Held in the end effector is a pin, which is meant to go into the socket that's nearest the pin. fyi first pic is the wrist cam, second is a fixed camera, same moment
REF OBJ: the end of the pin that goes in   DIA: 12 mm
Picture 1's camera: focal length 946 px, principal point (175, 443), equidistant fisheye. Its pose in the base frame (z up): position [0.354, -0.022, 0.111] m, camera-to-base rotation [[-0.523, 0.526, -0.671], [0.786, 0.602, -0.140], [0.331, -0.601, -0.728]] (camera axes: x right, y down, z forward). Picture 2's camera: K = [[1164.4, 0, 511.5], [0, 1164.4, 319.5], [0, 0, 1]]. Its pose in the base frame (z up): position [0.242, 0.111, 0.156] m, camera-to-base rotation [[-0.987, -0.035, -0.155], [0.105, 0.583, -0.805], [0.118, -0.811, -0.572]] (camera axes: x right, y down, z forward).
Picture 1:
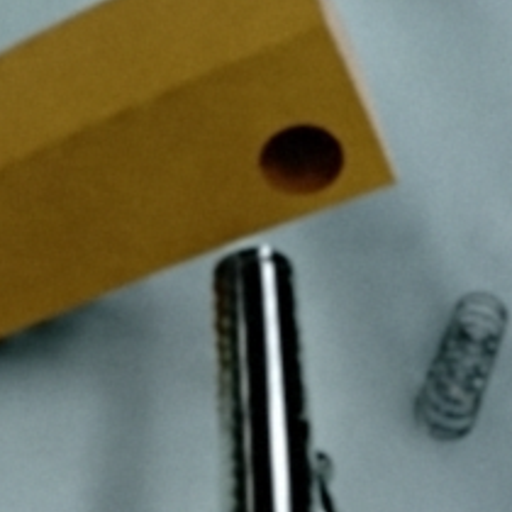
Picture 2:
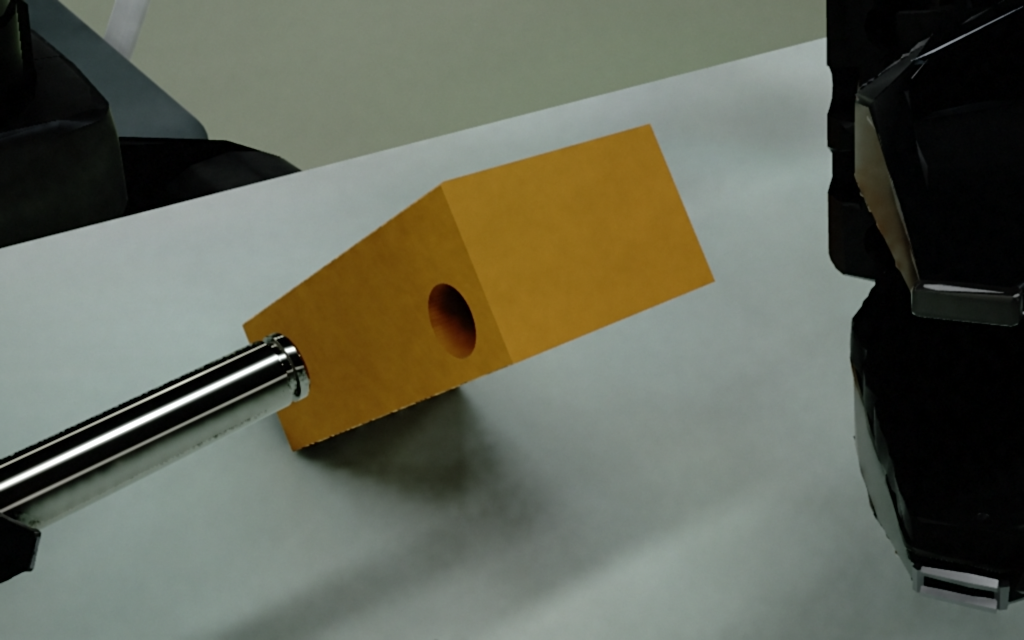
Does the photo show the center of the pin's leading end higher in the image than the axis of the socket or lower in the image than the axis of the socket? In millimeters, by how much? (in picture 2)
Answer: higher, 2.5 mm

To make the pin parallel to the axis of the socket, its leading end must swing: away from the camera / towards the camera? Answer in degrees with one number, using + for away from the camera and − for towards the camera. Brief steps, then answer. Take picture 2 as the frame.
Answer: If it were straight, the pin would be seen about 66° from end-on
It's seen about 68° from end-on
Its tail end leans 68 - 66 = 2° away from the camera, so its leading end points towards the camera
=> 2

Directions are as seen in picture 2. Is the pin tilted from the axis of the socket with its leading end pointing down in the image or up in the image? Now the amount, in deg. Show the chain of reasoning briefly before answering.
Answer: Leading end at (292, 363)
30 mm back along its center line: (126, 443)
If it were straight, that would be at (121, 425)
The difference has a component of 19.2 px down in the image
At about 6.5 px/mm, that's 19.2 / 6.5 = 3.0 mm
Its tail end leans asin(3.0 / 30) = 6° that way, so its leading end points up in the image
=> up, 6 degrees

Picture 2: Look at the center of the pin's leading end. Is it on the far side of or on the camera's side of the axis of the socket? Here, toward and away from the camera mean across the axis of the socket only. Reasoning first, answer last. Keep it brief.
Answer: Picture 2: leading end at (292, 363), socket at (451, 321)
Picture 1: leading end at (253, 273), socket at (301, 161)
Let g be the gap along the axis, d the offset away from picture 2's camera, and s the offset downward in picture 2
s ≈ -2.5 mm
In picture 2 it looks 27.6 mm out along the axis: 0.85 g + 0.53 d = 27.6
In picture 1 it looks -9.3 mm across the axis (right is positive): -0.98 d + 0.17 s = -9.3
Solving: g = 26.8 mm, d = 9.1 mm
=> far side
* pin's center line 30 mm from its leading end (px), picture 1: (265, 454)
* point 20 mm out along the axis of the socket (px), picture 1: (315, 236)
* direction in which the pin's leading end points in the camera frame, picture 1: [0.00, -0.83, 0.55]
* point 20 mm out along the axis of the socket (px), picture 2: (355, 356)
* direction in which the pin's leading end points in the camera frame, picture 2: [0.75, -0.39, 0.53]
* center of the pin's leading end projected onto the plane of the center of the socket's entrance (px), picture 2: (421, 317)
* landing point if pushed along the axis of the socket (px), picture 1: (243, 166)
